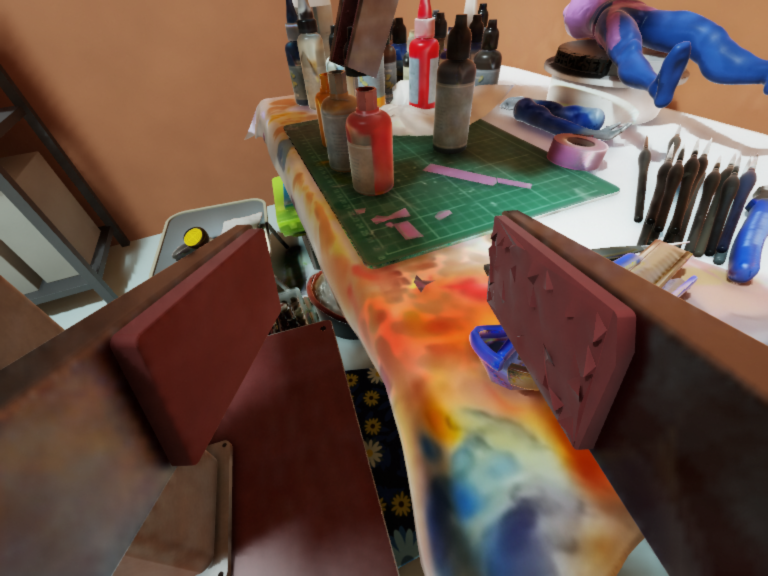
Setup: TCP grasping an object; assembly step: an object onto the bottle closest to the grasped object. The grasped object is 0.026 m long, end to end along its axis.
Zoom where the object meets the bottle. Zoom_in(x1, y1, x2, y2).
zoom_in(310, 20, 410, 120)
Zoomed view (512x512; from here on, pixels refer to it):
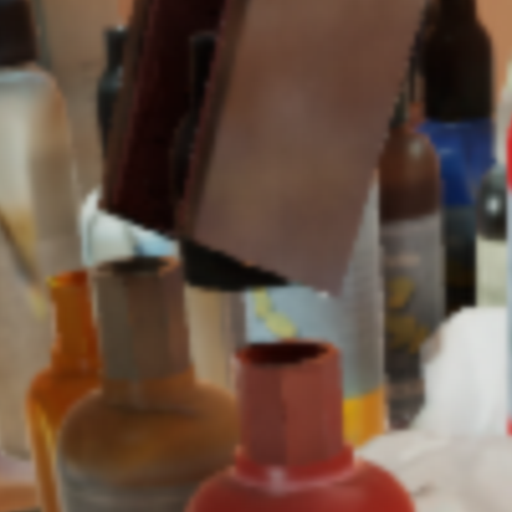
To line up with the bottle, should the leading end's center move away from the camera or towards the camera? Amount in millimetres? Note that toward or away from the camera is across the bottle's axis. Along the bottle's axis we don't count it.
Unclear from this view: somewhere between 13.0 mm towards and 2.0 mm towards. A closer look or another angle would help.
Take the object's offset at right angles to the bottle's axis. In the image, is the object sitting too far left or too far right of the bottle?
Left
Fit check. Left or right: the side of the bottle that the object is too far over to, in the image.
Left
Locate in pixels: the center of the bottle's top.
(286, 352)
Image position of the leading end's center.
(252, 277)
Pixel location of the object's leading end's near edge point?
(252, 291)
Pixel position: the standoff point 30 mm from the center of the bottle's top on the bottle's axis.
(266, 80)
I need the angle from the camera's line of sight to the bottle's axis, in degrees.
77 degrees
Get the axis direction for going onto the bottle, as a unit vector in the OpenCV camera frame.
[0.05, 0.71, 0.70]
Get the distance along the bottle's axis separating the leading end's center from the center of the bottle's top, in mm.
7.8 mm
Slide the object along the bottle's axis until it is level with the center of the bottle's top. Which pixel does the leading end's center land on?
(257, 341)
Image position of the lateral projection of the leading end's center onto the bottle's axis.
(281, 287)
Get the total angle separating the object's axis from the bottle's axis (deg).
2 degrees
